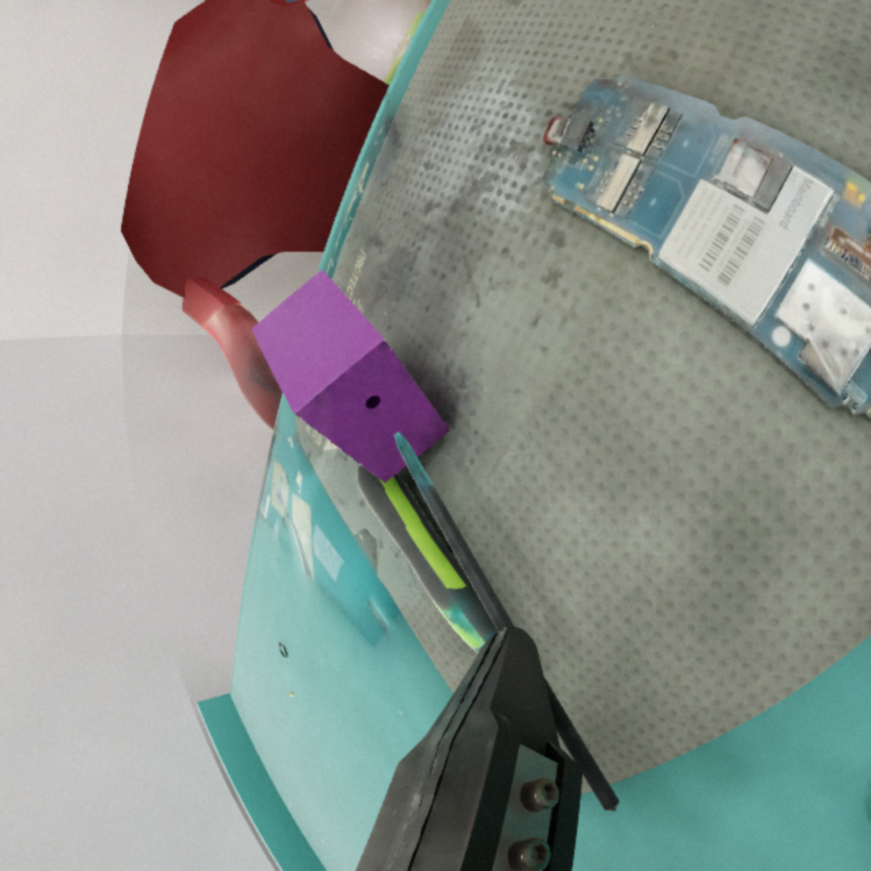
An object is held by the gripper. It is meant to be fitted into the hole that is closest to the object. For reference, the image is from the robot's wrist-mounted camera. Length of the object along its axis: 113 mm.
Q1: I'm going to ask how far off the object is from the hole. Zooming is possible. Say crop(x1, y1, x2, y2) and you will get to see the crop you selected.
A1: crop(320, 390, 500, 570)
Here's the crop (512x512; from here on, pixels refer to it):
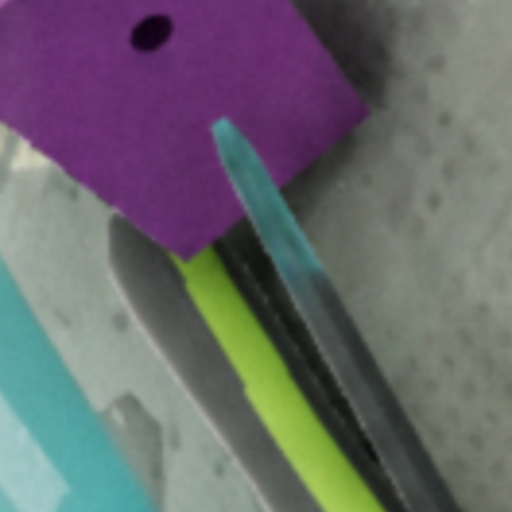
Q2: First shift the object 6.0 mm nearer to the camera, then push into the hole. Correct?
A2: Not yet. Tilt the object's tail end 6° to the right, pivoting on its leading end. Then make that move, and slide it straight in.
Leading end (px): (220, 125)
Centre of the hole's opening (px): (151, 33)
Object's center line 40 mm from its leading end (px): (408, 463)
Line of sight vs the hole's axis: 50°
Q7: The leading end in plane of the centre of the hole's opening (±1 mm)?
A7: No
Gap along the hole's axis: 10.0 mm
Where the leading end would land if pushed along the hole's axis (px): (174, 62)
